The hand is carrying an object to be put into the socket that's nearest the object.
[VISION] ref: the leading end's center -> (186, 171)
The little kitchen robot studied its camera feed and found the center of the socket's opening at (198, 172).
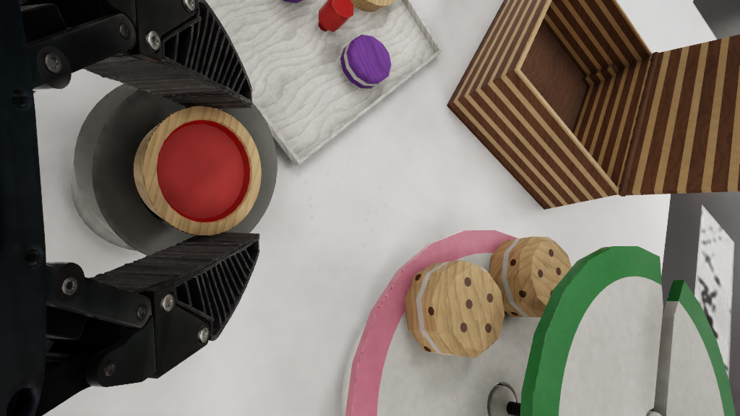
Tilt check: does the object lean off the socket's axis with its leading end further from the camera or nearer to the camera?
nearer
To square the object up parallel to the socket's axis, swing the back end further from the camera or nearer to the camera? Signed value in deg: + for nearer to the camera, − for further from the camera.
+2
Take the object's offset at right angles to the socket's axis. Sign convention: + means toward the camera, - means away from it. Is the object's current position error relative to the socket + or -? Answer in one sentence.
The error is +.
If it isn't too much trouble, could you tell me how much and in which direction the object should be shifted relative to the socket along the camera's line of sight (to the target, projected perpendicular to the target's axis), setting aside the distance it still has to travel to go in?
9.5 mm away from the camera
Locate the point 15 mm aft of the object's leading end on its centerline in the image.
(206, 171)
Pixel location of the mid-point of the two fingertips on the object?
(231, 171)
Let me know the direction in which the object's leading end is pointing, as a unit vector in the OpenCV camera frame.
[-0.77, -0.05, 0.64]
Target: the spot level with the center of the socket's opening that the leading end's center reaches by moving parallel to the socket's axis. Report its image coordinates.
(177, 168)
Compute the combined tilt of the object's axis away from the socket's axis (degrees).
11 degrees
